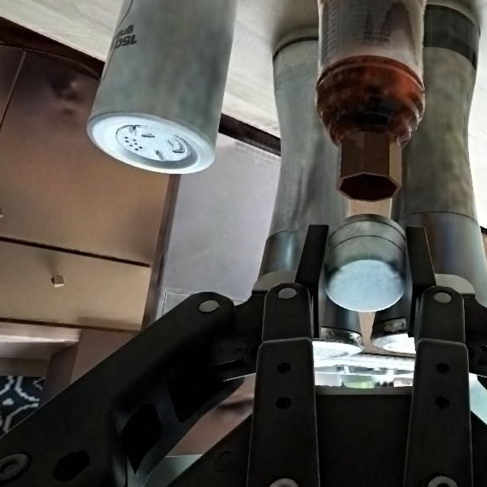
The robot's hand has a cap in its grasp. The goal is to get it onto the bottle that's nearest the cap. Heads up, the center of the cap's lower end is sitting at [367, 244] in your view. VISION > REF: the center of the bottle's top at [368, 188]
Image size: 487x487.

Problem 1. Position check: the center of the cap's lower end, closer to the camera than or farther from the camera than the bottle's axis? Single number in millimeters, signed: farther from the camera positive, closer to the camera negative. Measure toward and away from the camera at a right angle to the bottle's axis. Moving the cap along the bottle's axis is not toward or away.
4
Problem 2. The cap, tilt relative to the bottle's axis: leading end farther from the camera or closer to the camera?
Farther
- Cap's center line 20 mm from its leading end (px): [365, 286]
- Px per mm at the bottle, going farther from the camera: 1.2
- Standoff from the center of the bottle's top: 21 mm
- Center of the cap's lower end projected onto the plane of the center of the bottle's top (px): [368, 193]
